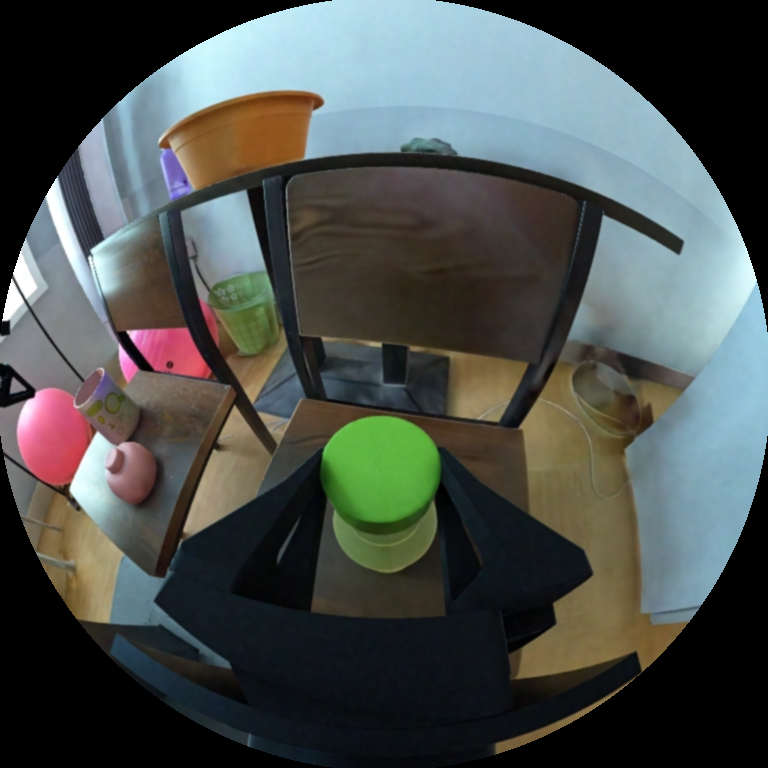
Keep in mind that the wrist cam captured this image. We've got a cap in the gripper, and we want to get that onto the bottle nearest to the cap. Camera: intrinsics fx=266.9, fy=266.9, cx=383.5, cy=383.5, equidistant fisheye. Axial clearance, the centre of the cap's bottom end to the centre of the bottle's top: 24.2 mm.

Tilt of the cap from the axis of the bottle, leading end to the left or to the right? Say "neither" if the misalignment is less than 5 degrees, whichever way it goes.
neither

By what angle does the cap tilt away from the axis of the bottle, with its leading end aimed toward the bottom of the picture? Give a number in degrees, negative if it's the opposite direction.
+4

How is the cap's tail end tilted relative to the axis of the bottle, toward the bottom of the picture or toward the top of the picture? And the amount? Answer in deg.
up, 4 degrees

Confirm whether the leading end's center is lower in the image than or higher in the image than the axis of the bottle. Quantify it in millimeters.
higher, 5 mm

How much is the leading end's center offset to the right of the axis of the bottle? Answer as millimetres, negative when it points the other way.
0

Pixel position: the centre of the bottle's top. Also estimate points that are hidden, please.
[383, 506]

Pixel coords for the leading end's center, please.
[381, 484]

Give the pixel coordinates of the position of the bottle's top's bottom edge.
[383, 544]

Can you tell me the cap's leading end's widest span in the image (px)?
105 px

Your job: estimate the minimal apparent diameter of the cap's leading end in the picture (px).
94 px

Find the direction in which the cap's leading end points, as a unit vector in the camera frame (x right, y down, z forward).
[0.02, 0.70, 0.72]

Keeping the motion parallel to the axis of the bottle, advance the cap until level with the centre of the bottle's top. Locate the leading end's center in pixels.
[382, 498]

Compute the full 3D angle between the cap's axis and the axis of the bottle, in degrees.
4 degrees
